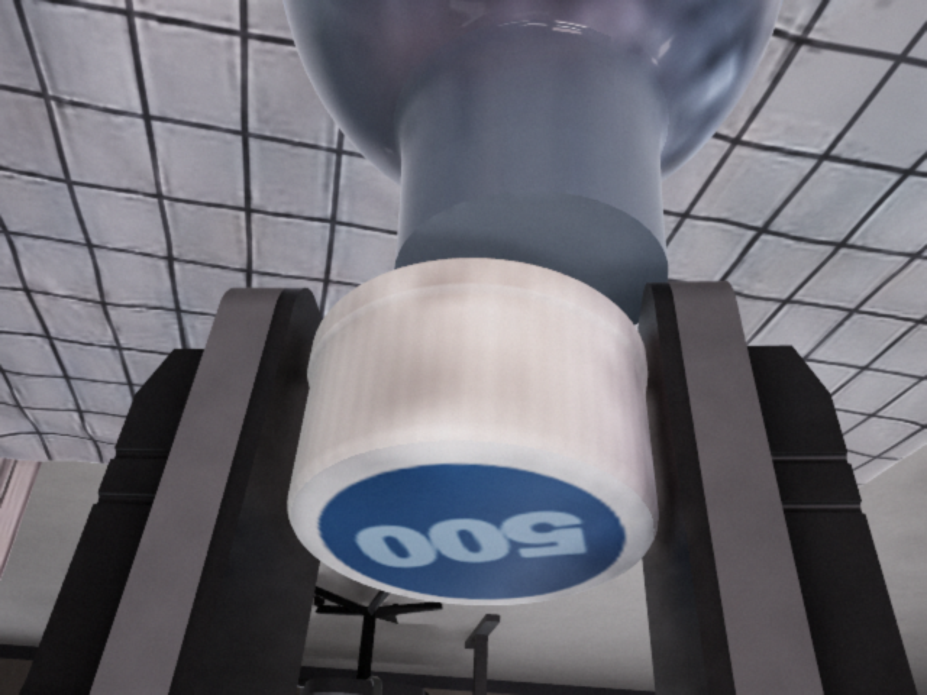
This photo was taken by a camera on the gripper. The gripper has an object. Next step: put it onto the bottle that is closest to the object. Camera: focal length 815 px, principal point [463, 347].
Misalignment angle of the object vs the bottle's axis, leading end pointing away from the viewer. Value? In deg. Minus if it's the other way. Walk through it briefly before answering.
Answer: If it were straight, the object would be seen about 60° from end-on
It's seen about 53° from end-on
Its rear end leans 60 - 53 = 7° toward the viewer, so its leading end points away from the viewer
Answer: 7
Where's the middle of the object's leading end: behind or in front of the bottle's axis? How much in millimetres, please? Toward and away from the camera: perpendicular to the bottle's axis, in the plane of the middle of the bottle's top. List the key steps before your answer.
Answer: Leading end at [478, 373], bottle at [529, 284]
Gap along the axis ≈ 6.3 mm
Pushed straight on, it lands at [480, 318]
Its miss has a component of 34.4 px away from the viewer
Scale that way ≈ 6.02 px/mm
Offset = 34.4 / 6.02 = 5.7 mm
Answer: Behind, 5.7 mm
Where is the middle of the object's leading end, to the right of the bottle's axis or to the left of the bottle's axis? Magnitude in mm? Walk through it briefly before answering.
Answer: Leading end at [478, 373], bottle at [529, 284]
Gap along the axis ≈ 6.3 mm
Pushed straight on, it lands at [480, 318]
Its miss has a component of 48.6 px to the left
Scale that way ≈ 10.49 px/mm
Offset = 48.6 / 10.49 = 4.6 mm
Answer: Left, 4.6 mm
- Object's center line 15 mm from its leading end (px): [471, 518]
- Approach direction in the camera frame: [0.04, -0.85, 0.53]
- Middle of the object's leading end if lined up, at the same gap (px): [529, 341]
